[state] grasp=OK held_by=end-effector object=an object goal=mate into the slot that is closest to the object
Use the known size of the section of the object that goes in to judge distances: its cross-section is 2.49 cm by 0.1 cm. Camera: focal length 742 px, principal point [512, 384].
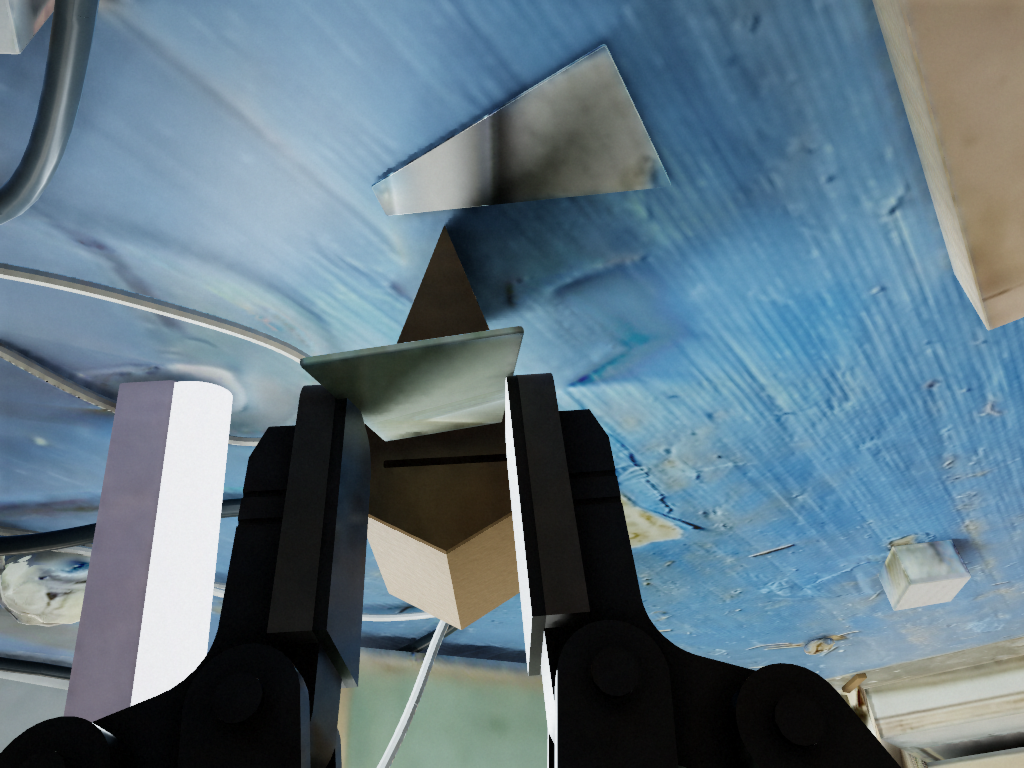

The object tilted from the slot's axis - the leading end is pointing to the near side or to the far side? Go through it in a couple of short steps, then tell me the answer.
If it were straight, the object would be seen about 34° from end-on
It's seen about 8° from end-on
Its tail end leans 34 - 8 = 26° to the near side, so its leading end points to the far side
So: Far side

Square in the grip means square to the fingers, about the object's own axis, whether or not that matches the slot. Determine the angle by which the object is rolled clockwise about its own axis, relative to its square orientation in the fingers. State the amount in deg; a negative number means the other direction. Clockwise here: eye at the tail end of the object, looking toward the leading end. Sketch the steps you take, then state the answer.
Across its leading end, its midline runs from [385, 439] to [500, 420]
Square in the fingers, that would run from [385, 433] to [500, 426]
So it's rolled about 6° counterclockwise
So: -6

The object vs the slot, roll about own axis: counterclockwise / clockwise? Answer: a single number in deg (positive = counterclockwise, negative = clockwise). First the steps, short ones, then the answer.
Across its leading end, its midline runs from [385, 439] to [500, 420]
Matched to the slot, that would run from [385, 432] to [500, 427]
So it's rolled about 7° counterclockwise
So: 7

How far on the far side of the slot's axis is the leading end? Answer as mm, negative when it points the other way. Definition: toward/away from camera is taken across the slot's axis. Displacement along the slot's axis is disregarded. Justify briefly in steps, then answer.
Leading end at [443, 430], slot at [445, 460]
Gap along the axis ≈ 5.2 mm
Pushed straight in, it lands at [445, 443]
Its miss has a component of 16.9 px to the far side
Scale that way ≈ 4.08 px/mm
Offset = 16.9 / 4.08 = 4.1 mm
So: 4.1
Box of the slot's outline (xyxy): [383, 453, 507, 468]
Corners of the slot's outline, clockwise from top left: [383, 460], [507, 453], [507, 461], [383, 468]
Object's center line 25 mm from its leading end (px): [436, 410]
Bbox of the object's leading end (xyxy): [385, 418, 500, 441]
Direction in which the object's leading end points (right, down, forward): [-0.04, 0.20, 0.98]
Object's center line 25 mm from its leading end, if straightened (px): [431, 352]
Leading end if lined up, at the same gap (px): [443, 447]
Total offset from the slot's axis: 4.2 mm
